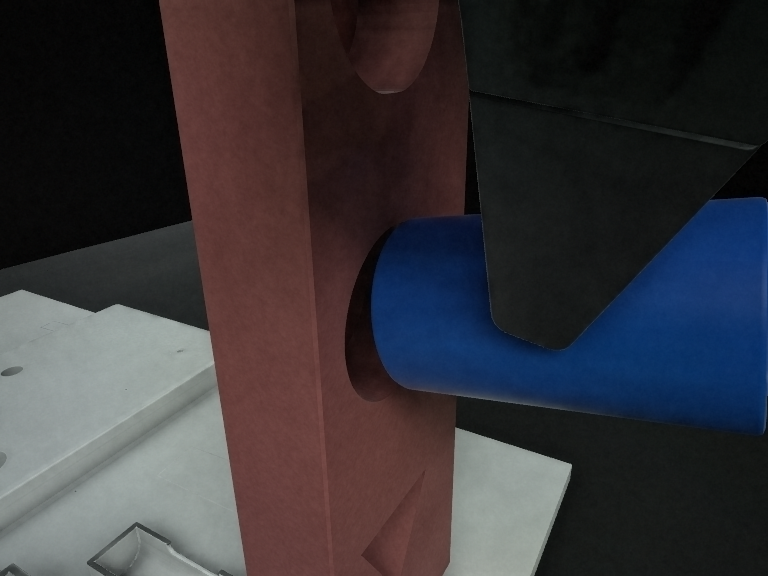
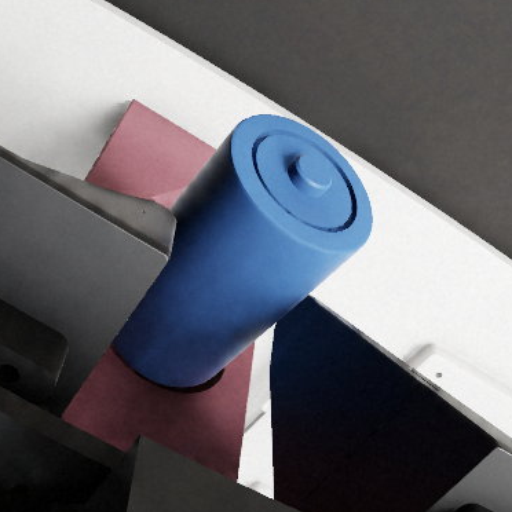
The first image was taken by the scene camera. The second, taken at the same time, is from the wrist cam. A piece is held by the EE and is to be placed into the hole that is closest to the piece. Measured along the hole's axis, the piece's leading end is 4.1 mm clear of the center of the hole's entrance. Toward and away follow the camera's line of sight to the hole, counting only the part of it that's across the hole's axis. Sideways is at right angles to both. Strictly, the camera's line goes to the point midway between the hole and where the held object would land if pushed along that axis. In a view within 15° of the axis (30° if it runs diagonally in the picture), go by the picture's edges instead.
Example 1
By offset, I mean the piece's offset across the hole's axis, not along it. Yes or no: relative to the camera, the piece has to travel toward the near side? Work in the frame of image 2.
No
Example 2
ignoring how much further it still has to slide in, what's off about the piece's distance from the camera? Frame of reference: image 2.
it's too close
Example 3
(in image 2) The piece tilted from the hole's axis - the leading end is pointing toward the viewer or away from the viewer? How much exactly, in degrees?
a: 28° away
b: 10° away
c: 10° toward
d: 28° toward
b
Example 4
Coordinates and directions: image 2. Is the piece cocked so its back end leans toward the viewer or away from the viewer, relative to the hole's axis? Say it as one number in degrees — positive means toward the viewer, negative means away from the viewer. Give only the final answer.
10
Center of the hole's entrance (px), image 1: [394, 313]
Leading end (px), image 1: [415, 303]
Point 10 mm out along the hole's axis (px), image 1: [439, 323]
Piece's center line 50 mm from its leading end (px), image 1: [705, 313]
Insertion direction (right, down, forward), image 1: [-0.86, -0.18, 0.47]
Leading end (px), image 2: [165, 325]
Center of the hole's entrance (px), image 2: [164, 331]
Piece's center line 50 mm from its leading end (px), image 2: [283, 202]
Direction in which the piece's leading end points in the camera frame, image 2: [-0.52, 0.54, 0.66]
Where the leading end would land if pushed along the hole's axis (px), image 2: [157, 335]
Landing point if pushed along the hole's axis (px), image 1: [397, 299]
